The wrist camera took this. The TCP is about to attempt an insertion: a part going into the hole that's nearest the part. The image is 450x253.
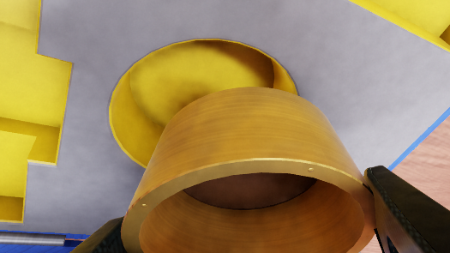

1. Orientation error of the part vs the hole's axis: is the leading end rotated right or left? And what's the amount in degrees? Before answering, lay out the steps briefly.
Leading end at (249, 155)
20 mm back along its center line: (253, 217)
If it were straight, that would be at (262, 216)
The difference has a component of 9.3 px left
At about 4.1 px/mm, that's 9.3 / 4.1 = 2.3 mm
Its tail end leans asin(2.3 / 20) = 7° that way, so its leading end points right
So: 7° right

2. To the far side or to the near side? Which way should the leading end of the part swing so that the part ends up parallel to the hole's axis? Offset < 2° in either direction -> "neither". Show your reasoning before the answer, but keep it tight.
If it were straight, the part would be seen about 49° from end-on
It's seen about 49° from end-on
Its tail end leans 49 - 49 = 0°
So: neither

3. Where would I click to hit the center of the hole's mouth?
(210, 123)

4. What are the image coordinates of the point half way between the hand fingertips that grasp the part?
(251, 209)

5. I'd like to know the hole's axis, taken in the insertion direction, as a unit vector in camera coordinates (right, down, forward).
[-0.20, -0.67, 0.72]

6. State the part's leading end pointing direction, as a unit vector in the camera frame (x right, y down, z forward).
[-0.09, -0.68, 0.73]

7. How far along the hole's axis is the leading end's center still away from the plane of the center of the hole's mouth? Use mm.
15.9 mm

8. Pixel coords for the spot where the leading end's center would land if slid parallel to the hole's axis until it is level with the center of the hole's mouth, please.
(241, 119)
